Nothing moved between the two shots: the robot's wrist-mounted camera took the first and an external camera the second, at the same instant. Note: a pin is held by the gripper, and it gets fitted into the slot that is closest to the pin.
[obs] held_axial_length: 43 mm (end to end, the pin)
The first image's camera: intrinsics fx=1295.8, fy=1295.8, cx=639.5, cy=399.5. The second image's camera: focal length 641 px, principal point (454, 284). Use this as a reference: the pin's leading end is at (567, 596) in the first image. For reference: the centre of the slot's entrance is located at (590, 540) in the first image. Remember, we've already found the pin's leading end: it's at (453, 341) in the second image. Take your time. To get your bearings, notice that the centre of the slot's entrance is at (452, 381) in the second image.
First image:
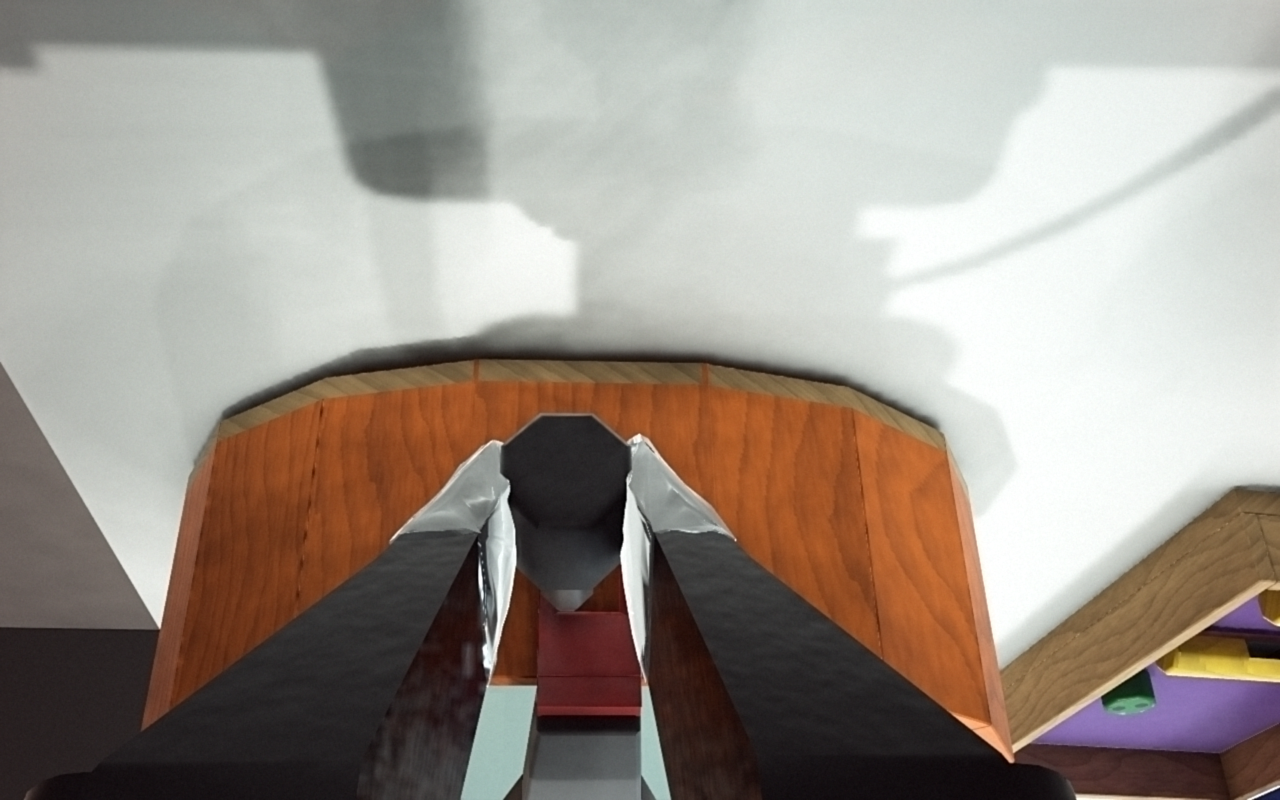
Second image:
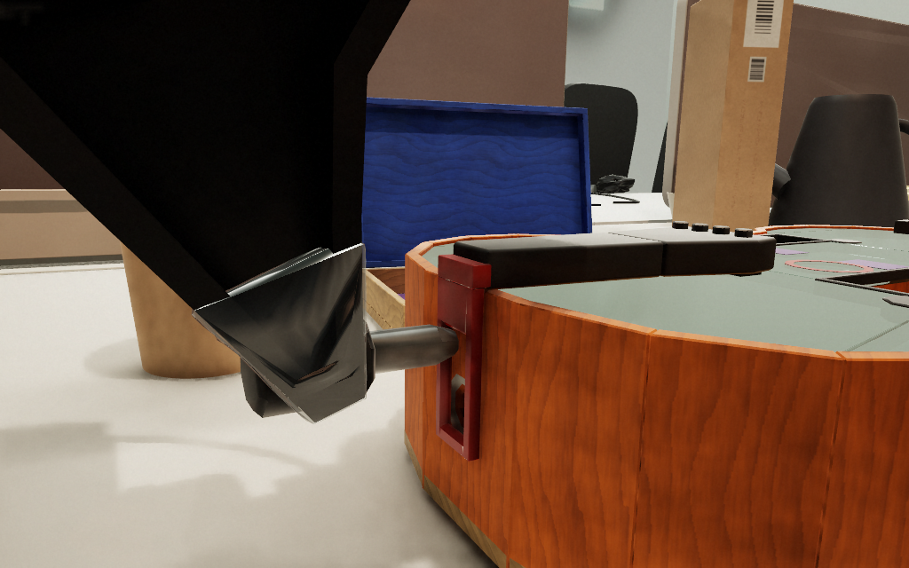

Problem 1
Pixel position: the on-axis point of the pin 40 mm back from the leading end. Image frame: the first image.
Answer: (566, 475)
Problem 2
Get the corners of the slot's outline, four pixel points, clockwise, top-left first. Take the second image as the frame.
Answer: (442, 323), (464, 334), (462, 441), (441, 425)
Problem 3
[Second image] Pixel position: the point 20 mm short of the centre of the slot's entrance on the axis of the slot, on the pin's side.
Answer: (368, 396)
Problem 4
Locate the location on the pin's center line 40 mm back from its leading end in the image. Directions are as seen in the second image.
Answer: (264, 366)
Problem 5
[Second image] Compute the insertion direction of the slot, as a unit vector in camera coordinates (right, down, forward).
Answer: [0.88, -0.08, 0.48]
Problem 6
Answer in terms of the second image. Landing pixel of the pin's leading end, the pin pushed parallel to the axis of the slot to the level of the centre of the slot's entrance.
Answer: (461, 340)
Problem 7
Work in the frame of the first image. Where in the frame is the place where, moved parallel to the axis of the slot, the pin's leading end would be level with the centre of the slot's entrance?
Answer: (567, 601)
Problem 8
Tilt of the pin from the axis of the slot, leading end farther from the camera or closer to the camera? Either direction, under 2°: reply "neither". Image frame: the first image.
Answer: neither
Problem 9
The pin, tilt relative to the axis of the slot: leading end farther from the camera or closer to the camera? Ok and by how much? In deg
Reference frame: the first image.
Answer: Farther, 0.8°
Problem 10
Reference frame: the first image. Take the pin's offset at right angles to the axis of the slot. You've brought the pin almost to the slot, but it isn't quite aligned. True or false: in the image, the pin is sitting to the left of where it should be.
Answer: True
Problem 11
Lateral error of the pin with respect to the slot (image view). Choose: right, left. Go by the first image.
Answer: Left
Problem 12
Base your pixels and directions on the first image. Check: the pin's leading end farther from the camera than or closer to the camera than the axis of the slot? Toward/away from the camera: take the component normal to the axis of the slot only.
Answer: Closer
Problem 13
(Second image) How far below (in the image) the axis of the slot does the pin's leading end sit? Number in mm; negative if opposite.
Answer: -8.6
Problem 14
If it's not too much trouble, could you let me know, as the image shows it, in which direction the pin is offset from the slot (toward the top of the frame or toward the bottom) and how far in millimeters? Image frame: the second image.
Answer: Toward the top of the frame, 8.6 mm
